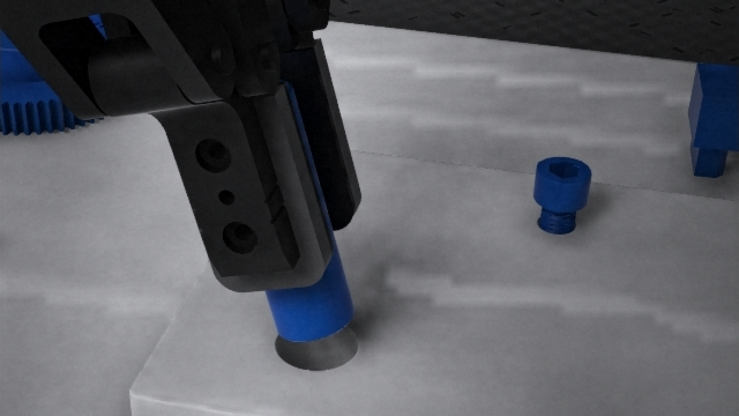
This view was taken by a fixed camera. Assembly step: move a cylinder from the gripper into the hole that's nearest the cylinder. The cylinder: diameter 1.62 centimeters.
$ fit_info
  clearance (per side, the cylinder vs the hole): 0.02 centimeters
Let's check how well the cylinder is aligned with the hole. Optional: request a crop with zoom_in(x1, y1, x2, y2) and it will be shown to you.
zoom_in(260, 276, 400, 416)
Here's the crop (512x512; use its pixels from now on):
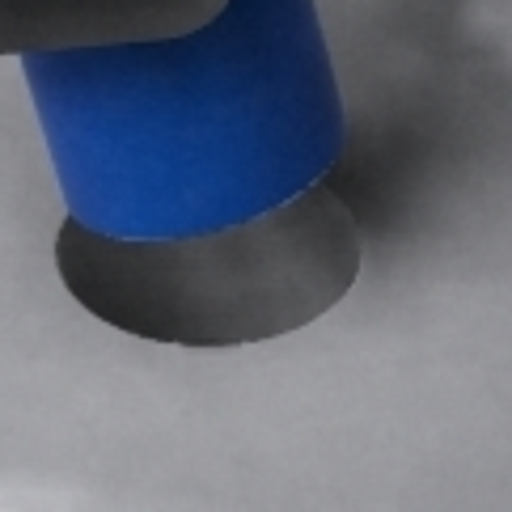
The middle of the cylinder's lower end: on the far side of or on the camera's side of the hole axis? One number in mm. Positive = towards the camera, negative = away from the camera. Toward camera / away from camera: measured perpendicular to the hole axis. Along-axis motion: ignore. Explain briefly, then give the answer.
Leading end at [207, 164], hole at [209, 246]
Gap along the axis ≈ 6.2 mm
Pushed straight in, it lands at [207, 253]
Its miss has a component of 7.6 px towards the camera
Scale that way ≈ 11.24 px/mm
Offset = 7.6 / 11.24 = 0.7 mm
Answer: 0.7
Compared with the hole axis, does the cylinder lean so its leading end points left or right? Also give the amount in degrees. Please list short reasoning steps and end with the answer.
Leading end at [207, 164]
10 mm back along its center line: [160, 7]
If it were straight, that would be at [207, 15]
The difference has a component of 46.8 px left
At about 18.63 px/mm, that's 46.8 / 18.63 = 2.5 mm
Its top leans asin(2.5 / 10) = 14° that way, so its leading end points right
Answer: right, 14°
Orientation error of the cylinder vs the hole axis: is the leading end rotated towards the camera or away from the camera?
towards
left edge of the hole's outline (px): [57, 246]
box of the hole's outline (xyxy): [59, 154, 360, 343]
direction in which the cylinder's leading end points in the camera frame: [0.23, 0.88, 0.41]
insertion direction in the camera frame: [-0.02, 0.85, 0.53]
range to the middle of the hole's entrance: 24.5 cm
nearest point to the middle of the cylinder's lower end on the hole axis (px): [209, 157]
